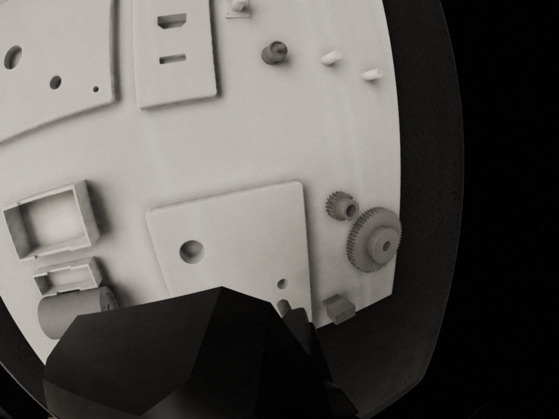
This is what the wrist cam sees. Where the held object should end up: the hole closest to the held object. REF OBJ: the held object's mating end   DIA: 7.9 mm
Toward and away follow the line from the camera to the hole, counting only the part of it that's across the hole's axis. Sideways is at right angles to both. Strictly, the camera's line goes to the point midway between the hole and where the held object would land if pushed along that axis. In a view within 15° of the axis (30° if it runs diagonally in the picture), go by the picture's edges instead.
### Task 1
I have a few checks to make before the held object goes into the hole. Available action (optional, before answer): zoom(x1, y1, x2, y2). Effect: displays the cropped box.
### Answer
zoom(230, 250, 330, 350)
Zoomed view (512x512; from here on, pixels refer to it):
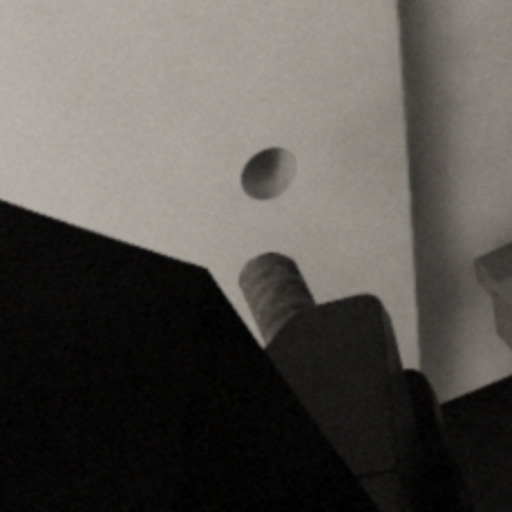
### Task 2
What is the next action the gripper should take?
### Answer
Swing the held object's tail end 6° right, pivoting on its leading end. Move the held object 0.8 cm right and 0.6 cm farther from the camera. Then slide it straight in.
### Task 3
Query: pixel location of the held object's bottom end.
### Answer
[267, 274]
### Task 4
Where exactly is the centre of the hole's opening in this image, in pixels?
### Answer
[270, 174]
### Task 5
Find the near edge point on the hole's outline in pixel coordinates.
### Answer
[256, 154]
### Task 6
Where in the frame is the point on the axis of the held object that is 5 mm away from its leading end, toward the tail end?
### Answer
[278, 297]
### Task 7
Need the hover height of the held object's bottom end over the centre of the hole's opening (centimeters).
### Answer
2.5
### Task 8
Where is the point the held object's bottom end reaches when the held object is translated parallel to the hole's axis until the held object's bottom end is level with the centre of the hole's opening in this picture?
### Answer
[204, 179]
